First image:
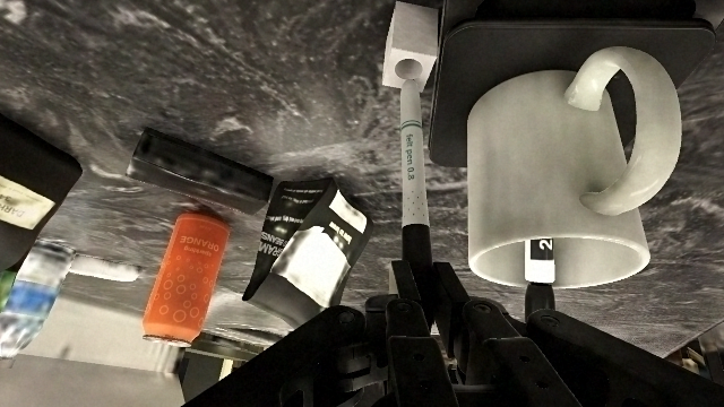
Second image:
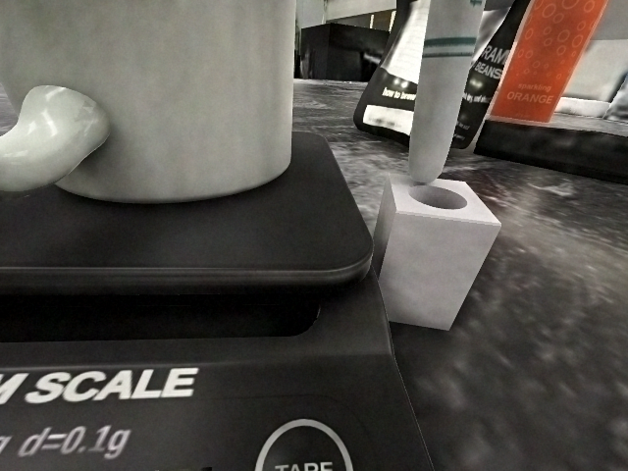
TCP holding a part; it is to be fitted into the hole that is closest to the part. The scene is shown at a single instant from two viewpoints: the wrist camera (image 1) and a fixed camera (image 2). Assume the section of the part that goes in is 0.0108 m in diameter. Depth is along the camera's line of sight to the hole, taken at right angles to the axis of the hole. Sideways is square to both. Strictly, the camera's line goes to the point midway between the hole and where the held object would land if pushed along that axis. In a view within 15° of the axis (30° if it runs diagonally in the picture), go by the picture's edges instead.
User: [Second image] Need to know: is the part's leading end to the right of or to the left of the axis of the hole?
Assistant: left

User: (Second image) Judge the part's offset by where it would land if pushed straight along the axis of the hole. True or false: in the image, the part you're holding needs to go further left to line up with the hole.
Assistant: False

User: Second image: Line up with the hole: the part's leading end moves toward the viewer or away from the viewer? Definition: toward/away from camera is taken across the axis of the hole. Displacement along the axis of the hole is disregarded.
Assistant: toward

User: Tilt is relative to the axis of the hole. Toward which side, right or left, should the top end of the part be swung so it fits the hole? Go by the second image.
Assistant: right

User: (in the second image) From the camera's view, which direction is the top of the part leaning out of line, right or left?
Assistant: Left

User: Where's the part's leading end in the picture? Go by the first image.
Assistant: [409, 82]

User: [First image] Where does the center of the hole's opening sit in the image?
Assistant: [408, 69]

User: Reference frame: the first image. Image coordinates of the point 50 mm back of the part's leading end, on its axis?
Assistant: [413, 160]

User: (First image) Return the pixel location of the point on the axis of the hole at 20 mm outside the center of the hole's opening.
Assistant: [406, 98]

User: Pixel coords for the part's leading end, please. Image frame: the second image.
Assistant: [422, 180]

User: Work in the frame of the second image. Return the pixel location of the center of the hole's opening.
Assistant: [436, 196]

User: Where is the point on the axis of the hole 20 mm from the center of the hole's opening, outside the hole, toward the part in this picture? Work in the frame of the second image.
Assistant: [464, 114]

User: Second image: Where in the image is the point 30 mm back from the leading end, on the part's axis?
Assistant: [446, 56]

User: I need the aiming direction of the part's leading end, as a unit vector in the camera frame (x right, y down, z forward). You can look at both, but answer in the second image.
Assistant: [0.02, 0.85, 0.52]

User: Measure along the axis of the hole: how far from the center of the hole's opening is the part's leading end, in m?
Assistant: 0.0010 m

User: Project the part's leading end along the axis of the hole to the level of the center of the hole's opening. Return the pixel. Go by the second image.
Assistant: [421, 184]

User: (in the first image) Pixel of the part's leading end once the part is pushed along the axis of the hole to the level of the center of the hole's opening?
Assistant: [409, 81]

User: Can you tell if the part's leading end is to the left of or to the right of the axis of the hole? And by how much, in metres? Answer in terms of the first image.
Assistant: right, 0.0009 m

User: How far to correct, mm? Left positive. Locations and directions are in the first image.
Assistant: 0.9 mm

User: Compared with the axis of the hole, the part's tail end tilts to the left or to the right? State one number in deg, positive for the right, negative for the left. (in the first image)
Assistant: 5
